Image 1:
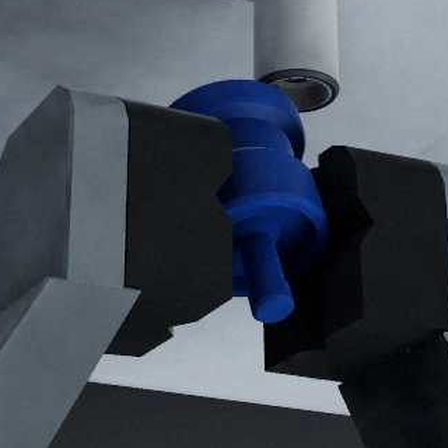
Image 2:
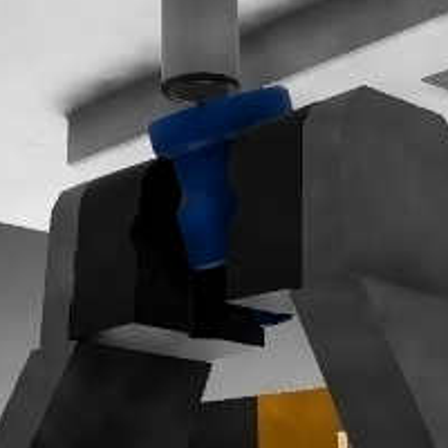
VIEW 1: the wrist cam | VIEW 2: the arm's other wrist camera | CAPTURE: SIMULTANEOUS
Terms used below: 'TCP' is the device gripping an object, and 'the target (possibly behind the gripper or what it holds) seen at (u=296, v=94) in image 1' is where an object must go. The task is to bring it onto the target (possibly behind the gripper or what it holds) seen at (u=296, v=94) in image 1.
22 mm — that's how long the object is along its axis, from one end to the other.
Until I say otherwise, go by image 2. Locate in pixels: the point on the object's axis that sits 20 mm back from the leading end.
[272, 301]

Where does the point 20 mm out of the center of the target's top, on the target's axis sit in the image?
[203, 280]

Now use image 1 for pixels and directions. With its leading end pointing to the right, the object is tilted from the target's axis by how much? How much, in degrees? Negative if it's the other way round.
-12

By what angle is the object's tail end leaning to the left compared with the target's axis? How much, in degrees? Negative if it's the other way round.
-12

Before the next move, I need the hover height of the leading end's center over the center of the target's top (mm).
4 mm

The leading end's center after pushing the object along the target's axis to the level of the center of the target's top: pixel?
[225, 95]

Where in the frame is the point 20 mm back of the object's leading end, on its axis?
[268, 292]

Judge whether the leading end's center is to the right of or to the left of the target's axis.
left

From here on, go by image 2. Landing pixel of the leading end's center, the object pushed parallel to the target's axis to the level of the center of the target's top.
[216, 67]

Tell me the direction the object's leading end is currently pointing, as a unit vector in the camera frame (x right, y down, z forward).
[-0.28, -0.95, 0.13]

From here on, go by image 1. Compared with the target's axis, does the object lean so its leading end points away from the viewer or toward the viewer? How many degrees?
away, 19°

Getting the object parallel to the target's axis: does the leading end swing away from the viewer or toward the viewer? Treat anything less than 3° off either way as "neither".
toward

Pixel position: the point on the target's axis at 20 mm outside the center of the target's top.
[299, 289]

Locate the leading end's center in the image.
[224, 133]

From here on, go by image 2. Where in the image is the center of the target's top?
[200, 92]

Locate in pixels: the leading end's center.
[216, 105]
